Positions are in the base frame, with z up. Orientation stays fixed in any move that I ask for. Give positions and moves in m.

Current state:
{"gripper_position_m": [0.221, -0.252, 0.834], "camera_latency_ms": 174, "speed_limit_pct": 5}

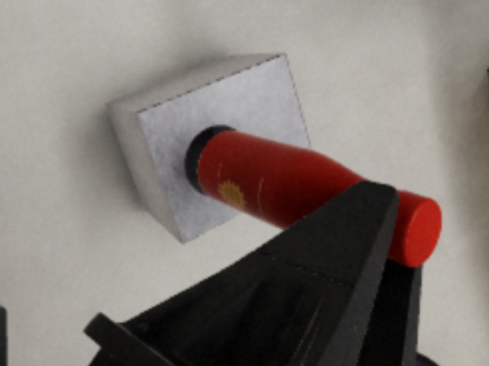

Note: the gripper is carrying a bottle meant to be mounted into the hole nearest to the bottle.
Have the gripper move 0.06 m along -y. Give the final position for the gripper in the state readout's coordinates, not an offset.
[0.221, -0.312, 0.834]
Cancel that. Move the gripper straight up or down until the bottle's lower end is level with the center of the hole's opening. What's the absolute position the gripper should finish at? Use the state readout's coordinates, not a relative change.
[0.221, -0.252, 0.825]
